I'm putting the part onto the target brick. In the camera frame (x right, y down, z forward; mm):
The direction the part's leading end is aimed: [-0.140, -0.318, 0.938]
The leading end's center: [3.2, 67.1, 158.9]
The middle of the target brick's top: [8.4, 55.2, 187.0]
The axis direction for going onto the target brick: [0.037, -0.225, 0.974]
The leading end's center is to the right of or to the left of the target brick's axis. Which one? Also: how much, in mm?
4 mm left

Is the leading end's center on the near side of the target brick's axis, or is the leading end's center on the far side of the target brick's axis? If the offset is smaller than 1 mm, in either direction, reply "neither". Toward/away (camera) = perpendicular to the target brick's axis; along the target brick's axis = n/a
far side

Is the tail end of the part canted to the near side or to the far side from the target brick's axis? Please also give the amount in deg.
6° to the far side

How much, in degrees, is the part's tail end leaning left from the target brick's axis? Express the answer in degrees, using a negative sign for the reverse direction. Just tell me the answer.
-10
